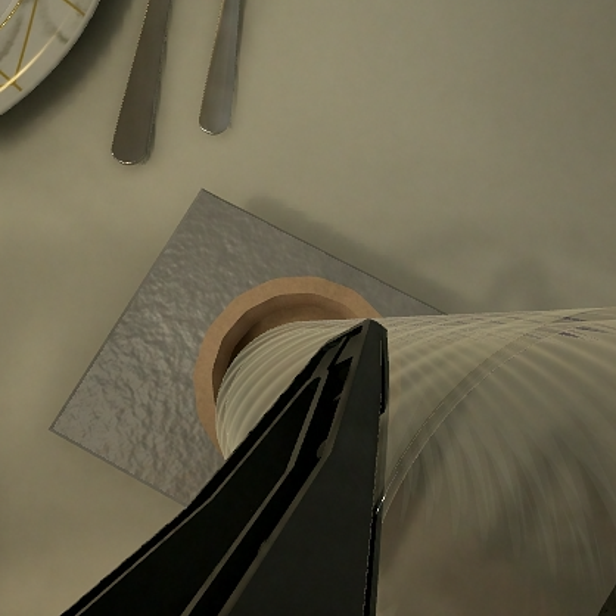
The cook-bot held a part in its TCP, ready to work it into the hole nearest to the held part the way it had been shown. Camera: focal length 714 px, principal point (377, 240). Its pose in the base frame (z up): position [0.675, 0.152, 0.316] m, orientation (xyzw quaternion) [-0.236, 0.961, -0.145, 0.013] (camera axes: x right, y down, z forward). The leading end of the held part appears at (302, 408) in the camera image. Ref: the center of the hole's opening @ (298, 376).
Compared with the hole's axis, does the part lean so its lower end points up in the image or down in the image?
Up

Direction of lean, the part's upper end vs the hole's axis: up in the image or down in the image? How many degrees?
14° down

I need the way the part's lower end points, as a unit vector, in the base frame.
[0.42, -0.05, -0.90]

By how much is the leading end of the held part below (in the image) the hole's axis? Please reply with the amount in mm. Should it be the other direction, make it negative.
12.9

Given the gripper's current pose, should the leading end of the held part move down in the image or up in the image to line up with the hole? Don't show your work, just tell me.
Up

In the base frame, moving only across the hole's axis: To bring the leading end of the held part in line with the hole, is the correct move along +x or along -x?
+x

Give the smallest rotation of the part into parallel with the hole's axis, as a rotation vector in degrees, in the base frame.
[3, 25, 0]

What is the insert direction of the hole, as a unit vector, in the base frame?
[0.00, 0.00, -1.00]

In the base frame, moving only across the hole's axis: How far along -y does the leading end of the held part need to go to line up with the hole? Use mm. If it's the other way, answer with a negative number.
9.9

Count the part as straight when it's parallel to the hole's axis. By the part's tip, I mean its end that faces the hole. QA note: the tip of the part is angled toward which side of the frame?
Left

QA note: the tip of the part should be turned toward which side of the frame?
Right

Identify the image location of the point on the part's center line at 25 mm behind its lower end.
(327, 424)

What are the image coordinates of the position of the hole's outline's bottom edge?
(295, 466)

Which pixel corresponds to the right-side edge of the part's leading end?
(382, 402)

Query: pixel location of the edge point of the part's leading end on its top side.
(311, 321)

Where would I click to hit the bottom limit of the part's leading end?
(293, 497)

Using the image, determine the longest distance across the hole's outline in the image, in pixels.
175

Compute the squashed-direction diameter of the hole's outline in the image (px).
169

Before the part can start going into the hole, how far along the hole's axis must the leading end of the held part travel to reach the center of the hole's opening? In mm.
Unclear when looking along the axis: roughly 7 to 35 mm. A look from the side would settle it.

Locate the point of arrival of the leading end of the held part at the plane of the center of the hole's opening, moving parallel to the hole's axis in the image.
(306, 412)

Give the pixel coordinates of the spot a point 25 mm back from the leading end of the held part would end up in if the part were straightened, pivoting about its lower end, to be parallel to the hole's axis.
(297, 403)

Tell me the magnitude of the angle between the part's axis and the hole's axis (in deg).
25
